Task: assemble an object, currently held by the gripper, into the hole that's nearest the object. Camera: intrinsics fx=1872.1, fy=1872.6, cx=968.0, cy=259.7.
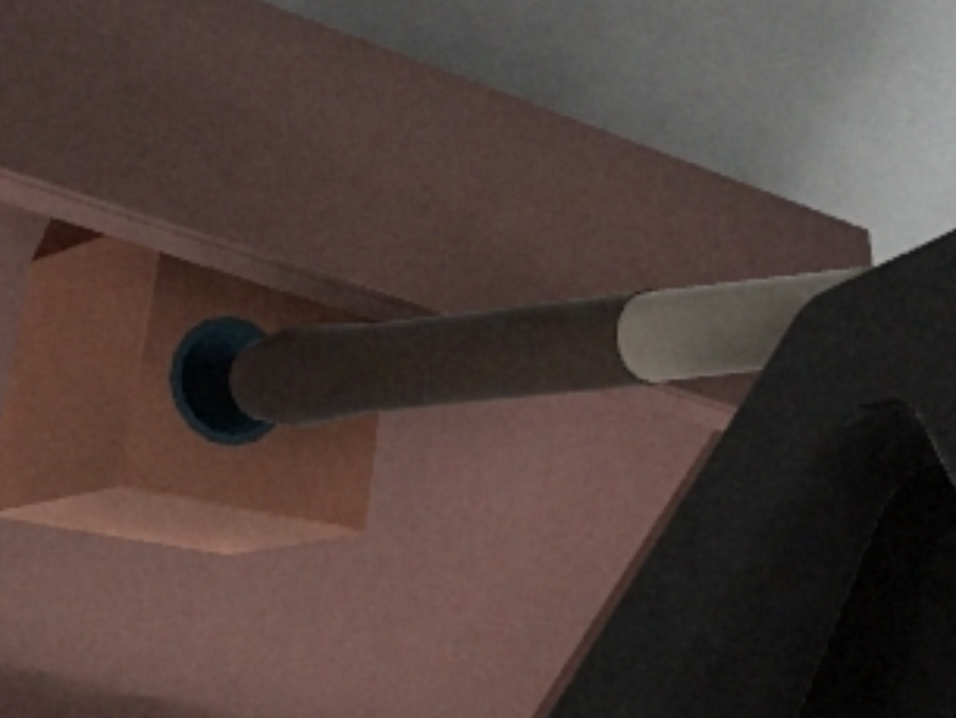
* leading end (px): [266, 380]
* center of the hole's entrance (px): [231, 380]
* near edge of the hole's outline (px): [181, 393]
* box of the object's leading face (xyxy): [226, 336, 305, 424]
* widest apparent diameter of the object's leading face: 88 px
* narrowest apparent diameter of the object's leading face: 77 px
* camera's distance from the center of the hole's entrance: 17.6 cm
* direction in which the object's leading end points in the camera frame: [-0.80, 0.10, 0.59]
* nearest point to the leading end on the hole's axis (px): [294, 365]
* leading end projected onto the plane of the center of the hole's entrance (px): [203, 395]
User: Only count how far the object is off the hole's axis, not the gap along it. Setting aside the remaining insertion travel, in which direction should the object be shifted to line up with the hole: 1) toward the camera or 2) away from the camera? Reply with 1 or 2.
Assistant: 2
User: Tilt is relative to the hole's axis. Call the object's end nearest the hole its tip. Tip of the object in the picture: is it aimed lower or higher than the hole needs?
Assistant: higher
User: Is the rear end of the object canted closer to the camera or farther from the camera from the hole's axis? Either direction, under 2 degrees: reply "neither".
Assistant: neither
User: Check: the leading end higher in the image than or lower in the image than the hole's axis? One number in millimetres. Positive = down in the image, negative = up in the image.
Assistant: +0.7
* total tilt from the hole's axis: 4.4 degrees
